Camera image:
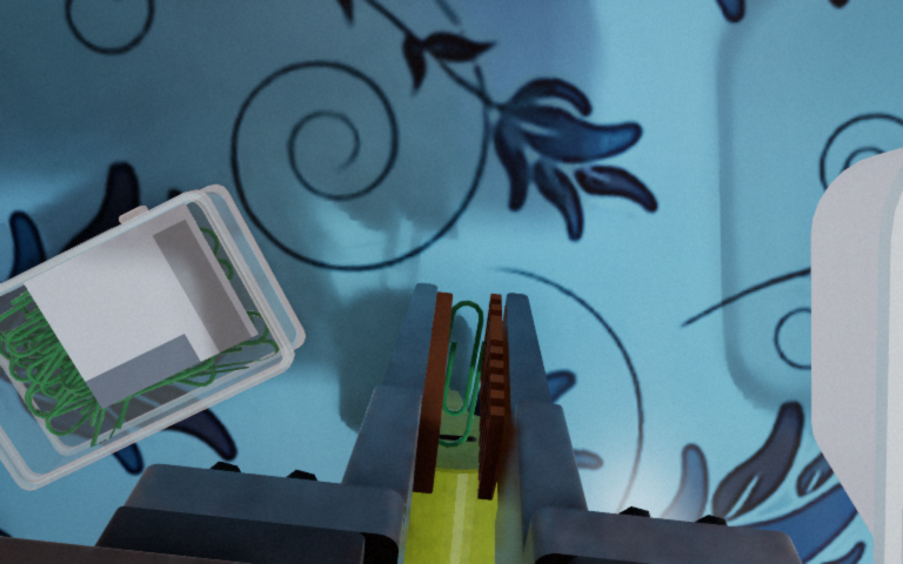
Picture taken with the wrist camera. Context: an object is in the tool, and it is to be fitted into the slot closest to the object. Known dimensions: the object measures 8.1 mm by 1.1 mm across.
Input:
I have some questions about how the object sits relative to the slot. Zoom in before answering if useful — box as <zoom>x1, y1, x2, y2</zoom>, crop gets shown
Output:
<zoom>310, 300, 570, 560</zoom>
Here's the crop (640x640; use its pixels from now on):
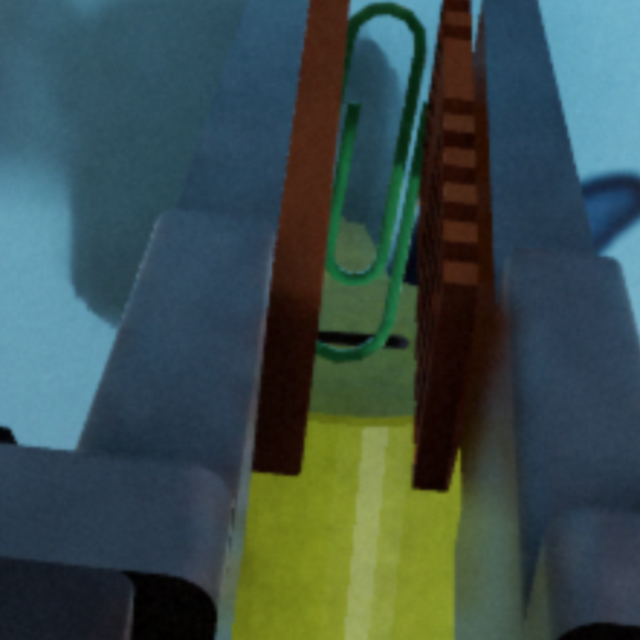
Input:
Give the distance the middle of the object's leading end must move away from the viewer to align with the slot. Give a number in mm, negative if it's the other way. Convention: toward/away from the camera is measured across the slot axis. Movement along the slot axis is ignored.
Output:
+8.3
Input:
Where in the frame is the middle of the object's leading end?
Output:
(335, 363)
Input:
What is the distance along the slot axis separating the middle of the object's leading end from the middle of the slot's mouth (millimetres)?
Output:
1.5
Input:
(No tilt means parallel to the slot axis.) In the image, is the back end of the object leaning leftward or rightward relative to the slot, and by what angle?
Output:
Rightward, 5°
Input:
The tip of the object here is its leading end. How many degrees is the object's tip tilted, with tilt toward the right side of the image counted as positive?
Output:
-5°
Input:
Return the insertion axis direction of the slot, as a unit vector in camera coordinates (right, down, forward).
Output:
[-0.08, 0.98, 0.21]
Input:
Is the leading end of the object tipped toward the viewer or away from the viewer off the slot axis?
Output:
Toward
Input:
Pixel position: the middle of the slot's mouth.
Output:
(345, 338)
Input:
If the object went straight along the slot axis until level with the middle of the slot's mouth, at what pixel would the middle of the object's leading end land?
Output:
(333, 380)
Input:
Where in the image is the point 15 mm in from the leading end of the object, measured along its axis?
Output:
(368, 182)
